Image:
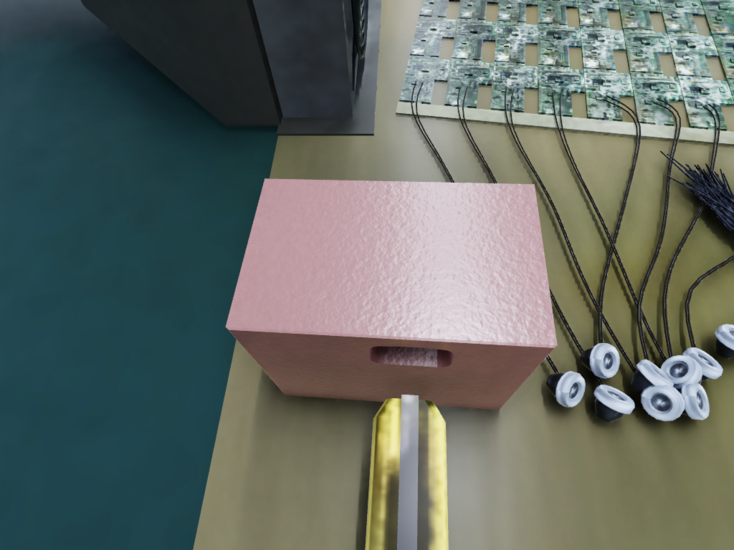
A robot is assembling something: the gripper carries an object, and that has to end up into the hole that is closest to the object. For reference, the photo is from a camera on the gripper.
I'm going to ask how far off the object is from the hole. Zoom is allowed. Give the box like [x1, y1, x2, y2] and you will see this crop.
[260, 200, 610, 550]
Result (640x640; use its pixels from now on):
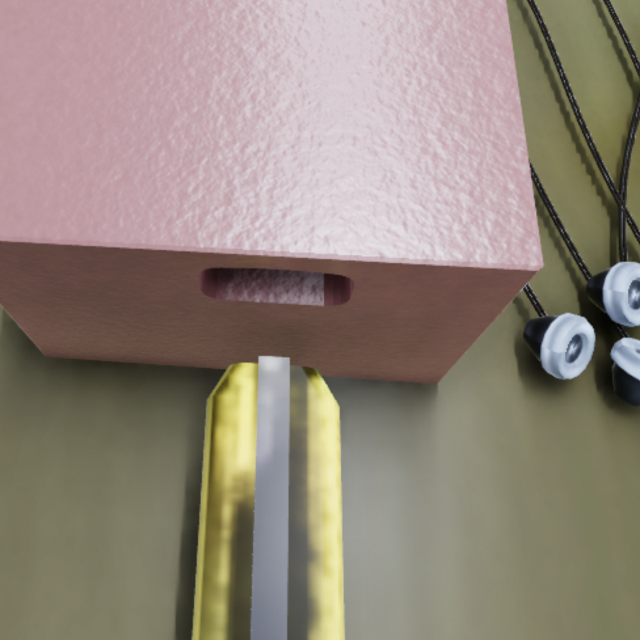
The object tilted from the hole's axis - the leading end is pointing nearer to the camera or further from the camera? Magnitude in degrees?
further, 1 deg
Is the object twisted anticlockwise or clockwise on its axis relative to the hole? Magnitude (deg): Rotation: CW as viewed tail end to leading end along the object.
0 deg
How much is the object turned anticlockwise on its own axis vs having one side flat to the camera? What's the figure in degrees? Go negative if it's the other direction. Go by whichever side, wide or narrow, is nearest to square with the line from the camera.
-2
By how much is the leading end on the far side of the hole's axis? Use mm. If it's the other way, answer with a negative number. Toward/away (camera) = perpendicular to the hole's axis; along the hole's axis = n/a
10.2
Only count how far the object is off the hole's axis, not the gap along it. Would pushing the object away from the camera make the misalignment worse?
Yes
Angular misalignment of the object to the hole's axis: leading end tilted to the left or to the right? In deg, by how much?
left, 1 deg
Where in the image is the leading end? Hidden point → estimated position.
(273, 367)
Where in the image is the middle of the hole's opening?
(275, 287)
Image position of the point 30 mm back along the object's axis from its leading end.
(268, 600)
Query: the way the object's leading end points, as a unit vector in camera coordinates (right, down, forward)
[0.07, -0.86, 0.51]
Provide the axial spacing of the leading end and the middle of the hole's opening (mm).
9.0 mm
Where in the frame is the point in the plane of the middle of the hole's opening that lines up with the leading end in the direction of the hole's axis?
(275, 309)
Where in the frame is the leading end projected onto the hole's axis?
(273, 349)
